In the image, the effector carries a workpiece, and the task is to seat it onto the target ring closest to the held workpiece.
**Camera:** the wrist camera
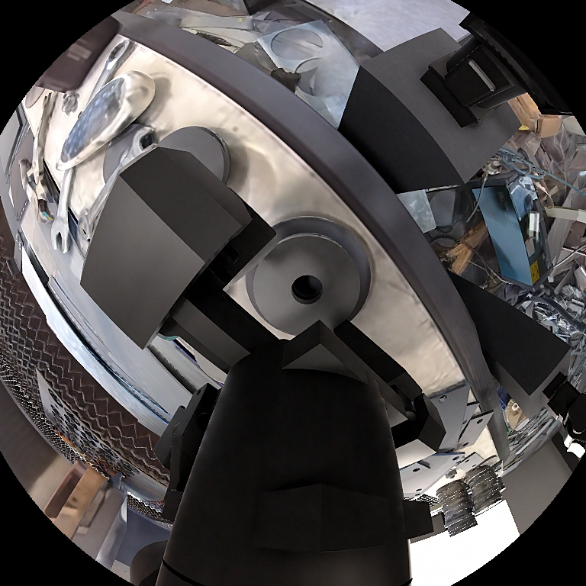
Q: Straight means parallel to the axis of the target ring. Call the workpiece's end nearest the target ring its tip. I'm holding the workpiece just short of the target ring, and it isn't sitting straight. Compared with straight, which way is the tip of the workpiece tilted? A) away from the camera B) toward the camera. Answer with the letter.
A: B

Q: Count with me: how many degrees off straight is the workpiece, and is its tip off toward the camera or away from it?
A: 4 degrees, toward the camera.

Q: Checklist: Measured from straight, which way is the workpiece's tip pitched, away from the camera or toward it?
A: The tip is pitched 4° toward the camera.
